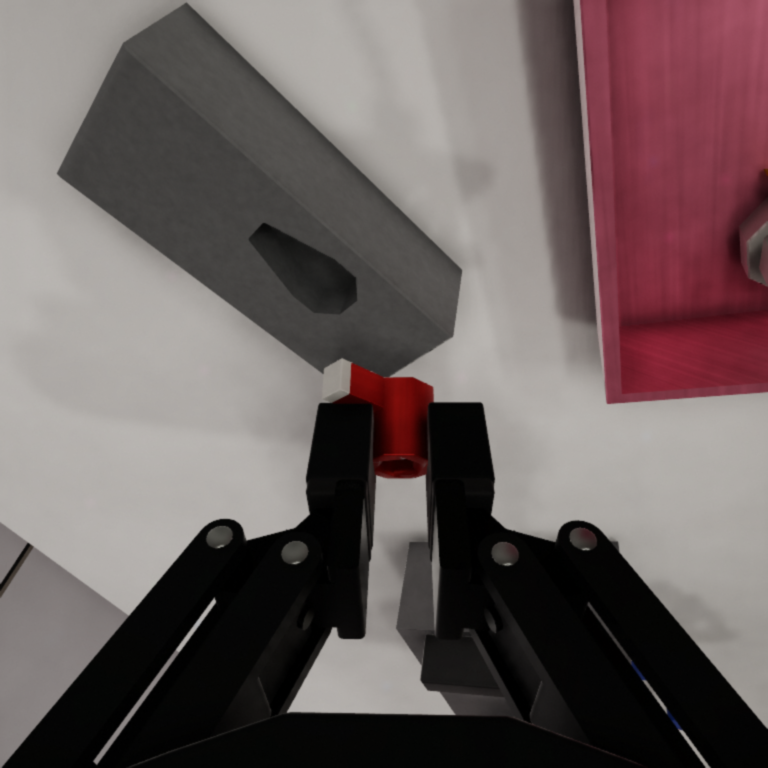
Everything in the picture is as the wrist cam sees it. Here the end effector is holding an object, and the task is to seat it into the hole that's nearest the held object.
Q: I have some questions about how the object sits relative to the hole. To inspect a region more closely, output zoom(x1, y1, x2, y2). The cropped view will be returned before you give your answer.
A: zoom(140, 70, 600, 530)
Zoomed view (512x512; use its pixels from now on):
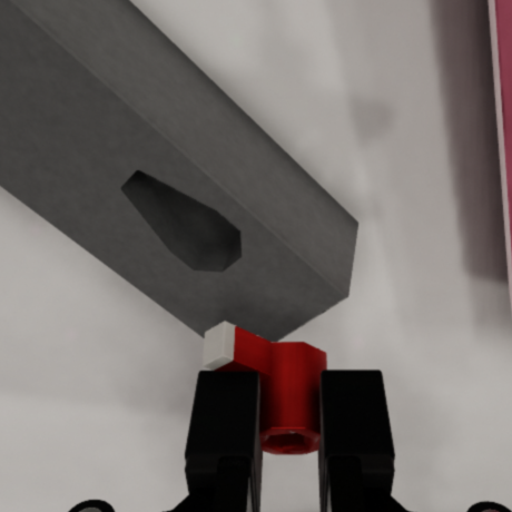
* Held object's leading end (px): (267, 348)
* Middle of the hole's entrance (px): (182, 223)
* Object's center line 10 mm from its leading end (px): (266, 407)
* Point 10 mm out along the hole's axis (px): (165, 259)
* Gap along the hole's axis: 1.92 cm
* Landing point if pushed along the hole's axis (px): (286, 272)
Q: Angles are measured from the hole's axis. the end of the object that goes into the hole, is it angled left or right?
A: left
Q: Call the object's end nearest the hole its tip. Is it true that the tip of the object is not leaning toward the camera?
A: No
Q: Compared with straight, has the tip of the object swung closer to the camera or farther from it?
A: closer
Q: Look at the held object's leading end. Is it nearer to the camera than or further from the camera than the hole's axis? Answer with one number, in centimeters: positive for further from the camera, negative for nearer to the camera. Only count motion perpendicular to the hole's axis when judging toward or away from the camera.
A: 0.23
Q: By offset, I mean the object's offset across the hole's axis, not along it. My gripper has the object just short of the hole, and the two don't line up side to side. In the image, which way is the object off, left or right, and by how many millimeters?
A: Right, 20.0 mm
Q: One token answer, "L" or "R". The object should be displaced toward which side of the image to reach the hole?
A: L
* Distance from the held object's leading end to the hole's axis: 2.01 cm
